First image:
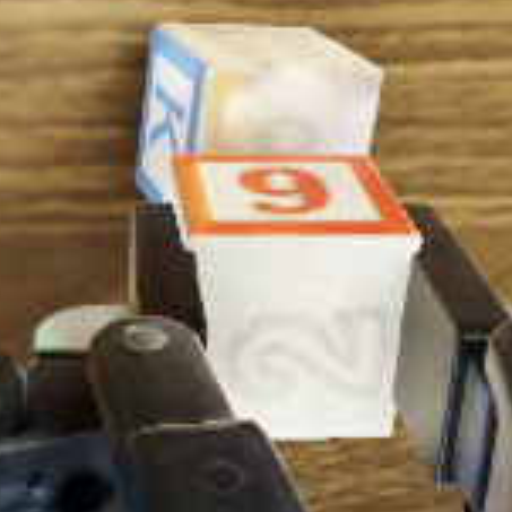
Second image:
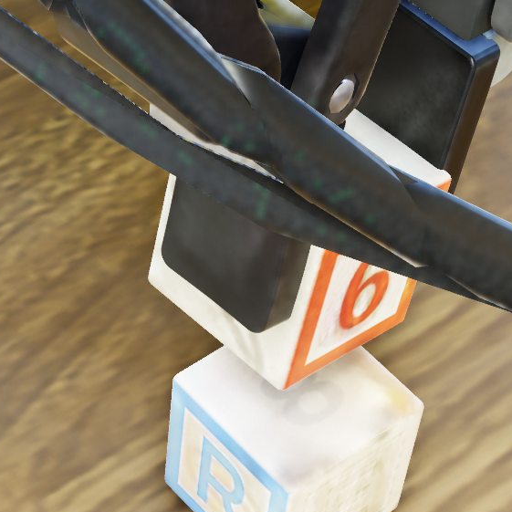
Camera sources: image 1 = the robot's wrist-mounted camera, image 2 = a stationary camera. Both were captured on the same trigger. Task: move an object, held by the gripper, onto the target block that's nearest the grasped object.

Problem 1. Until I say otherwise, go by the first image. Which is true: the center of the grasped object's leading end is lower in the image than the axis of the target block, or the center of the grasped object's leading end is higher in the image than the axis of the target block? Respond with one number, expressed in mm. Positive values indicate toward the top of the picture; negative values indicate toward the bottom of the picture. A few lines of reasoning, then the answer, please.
Leading end at [258, 246], target block at [283, 158]
Gap along the axis ≈ 6.5 mm
Pushed straight on, it lands at [244, 230]
Its miss has a component of 68.4 px toward the bottom of the picture
Scale that way ≈ 6.08 px/mm
Offset = 68.4 / 6.08 = 11.2 mm
So: -11.2
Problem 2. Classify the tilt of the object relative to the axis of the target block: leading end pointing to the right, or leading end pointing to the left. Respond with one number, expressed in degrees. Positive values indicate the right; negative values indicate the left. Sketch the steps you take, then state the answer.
Leading end at [258, 246]
20 mm back along its center line: [280, 308]
If it were straight, that would be at [308, 305]
The difference has a component of 27.3 px to the left
At about 7.0 px/mm, that's 27.3 / 7.0 = 3.9 mm
Its rear end leans asin(3.9 / 20) = 11° that way, so its leading end points to the right
So: 11
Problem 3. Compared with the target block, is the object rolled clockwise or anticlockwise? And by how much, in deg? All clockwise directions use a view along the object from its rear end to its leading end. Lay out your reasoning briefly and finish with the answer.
Across its leading end, its midline runs from [160, 245] to [356, 247]
Matched to the target block, that would run from [160, 240] to [355, 253]
So it's rolled about 4° anticlockwise
So: 4 deg anticlockwise
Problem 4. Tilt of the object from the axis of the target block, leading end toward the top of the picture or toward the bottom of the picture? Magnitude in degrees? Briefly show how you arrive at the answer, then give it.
Leading end at [258, 246]
20 mm back along its center line: [280, 308]
If it were straight, that would be at [308, 305]
The difference has a component of 1.4 px toward the bottom of the picture
At about 6.6 px/mm, that's 1.4 / 6.6 = 0.2 mm
Its rear end leans asin(0.2 / 20) = 1° that way, so its leading end points toward the top of the picture
So: 1 deg up
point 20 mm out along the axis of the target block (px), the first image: [335, 207]
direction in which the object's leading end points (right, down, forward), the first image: [-0.03, -0.43, 0.90]
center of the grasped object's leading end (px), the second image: [276, 302]
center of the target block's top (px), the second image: [299, 389]
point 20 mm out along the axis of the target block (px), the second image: [311, 304]
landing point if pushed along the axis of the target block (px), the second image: [272, 329]
